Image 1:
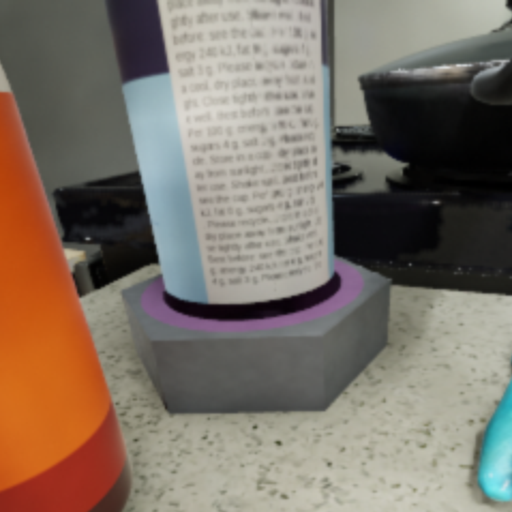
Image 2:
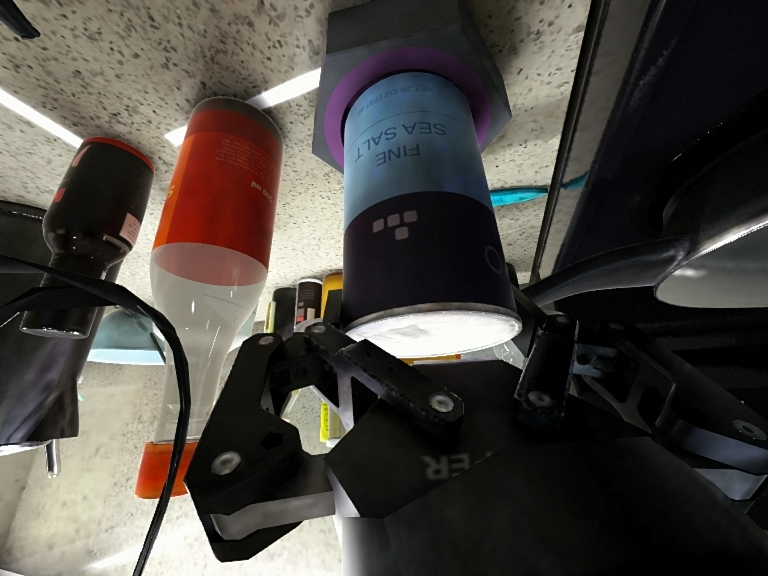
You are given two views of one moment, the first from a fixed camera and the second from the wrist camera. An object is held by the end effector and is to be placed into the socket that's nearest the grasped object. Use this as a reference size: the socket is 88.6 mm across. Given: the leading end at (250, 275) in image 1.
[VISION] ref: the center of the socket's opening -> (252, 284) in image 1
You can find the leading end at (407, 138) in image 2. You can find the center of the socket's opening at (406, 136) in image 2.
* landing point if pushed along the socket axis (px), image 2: (407, 133)
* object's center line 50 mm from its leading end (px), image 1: (237, 164)
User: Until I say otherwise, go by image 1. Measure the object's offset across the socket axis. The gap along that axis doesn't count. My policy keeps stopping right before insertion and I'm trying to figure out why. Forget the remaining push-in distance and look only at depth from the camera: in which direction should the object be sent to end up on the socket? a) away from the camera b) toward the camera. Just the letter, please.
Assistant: b
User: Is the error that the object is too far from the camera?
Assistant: Yes
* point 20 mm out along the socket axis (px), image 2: (407, 159)
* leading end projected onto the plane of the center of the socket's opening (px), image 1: (250, 283)
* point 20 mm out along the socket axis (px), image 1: (248, 244)
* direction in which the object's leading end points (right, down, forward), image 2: [-0.05, -0.92, 0.40]
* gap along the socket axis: 4 mm
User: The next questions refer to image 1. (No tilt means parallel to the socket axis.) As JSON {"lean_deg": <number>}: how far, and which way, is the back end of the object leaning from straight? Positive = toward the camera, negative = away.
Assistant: {"lean_deg": -3}
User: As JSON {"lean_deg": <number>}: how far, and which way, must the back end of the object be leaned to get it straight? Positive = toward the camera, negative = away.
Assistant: {"lean_deg": 3}
